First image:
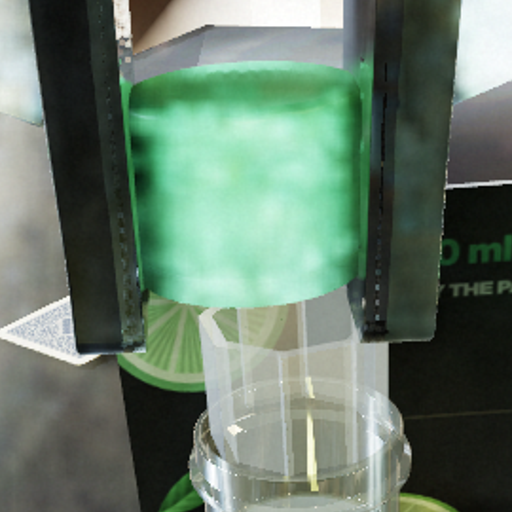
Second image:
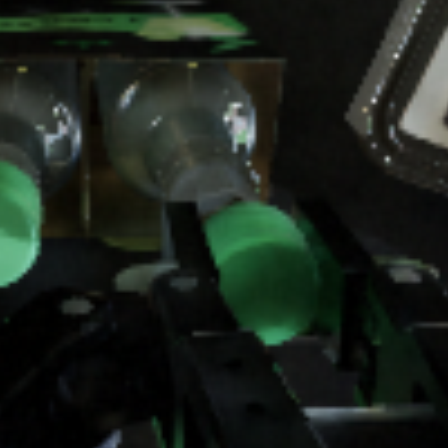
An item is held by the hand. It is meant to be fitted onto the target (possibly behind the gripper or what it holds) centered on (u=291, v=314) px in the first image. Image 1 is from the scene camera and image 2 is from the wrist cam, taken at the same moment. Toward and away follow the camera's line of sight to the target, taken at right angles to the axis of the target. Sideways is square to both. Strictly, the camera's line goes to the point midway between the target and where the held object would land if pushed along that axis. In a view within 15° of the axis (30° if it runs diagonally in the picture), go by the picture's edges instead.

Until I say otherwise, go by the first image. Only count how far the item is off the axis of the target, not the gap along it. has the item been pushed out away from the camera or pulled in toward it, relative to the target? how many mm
pushed out away from the camera, 4 mm
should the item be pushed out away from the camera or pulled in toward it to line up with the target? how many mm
pulled in toward the camera, 4 mm
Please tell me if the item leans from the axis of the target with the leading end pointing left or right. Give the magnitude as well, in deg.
2 deg left
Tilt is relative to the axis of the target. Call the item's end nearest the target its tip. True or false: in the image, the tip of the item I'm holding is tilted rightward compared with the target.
False
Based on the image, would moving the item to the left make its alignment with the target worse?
Yes
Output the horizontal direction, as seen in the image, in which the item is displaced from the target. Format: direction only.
left
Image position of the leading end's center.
(249, 263)
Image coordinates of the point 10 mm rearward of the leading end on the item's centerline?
(245, 171)
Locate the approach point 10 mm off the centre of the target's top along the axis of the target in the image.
(287, 224)
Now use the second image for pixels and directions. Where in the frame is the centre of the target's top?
(224, 227)
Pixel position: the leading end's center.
(245, 252)
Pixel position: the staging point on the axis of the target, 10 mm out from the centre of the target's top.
(233, 248)
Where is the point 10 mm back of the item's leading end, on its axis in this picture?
(255, 275)
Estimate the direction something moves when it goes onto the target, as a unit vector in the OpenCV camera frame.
[-0.07, -0.34, 0.94]
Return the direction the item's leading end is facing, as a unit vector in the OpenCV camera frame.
[-0.04, -0.36, 0.93]
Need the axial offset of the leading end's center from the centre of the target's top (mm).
5
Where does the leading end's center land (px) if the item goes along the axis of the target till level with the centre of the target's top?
(241, 242)
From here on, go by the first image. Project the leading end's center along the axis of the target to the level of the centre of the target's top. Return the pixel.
(252, 302)
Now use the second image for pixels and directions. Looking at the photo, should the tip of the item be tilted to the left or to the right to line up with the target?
To the left.
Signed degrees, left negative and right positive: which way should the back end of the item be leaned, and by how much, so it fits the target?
+2°
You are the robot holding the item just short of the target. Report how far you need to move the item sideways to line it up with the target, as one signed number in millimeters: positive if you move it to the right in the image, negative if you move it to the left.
-2 mm
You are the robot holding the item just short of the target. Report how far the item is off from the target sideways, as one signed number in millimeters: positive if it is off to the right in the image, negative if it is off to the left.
+2 mm
